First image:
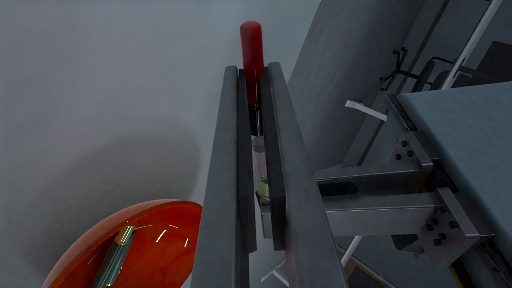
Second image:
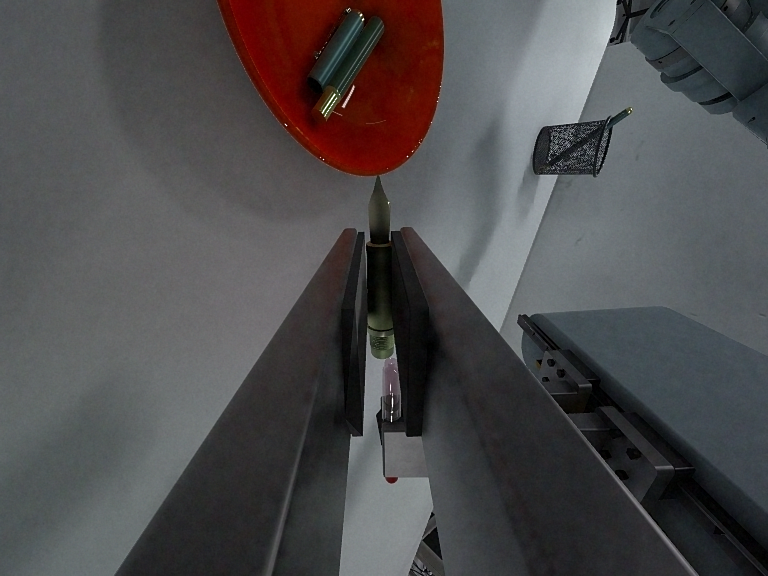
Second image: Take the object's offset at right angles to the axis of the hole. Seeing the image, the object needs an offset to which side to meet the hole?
The left
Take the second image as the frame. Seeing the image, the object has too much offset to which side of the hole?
The right
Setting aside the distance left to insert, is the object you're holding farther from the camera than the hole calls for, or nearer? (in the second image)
Farther
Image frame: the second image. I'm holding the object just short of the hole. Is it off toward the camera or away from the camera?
It's off away from the camera.
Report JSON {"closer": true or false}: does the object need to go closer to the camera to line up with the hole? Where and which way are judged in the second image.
{"closer": true}
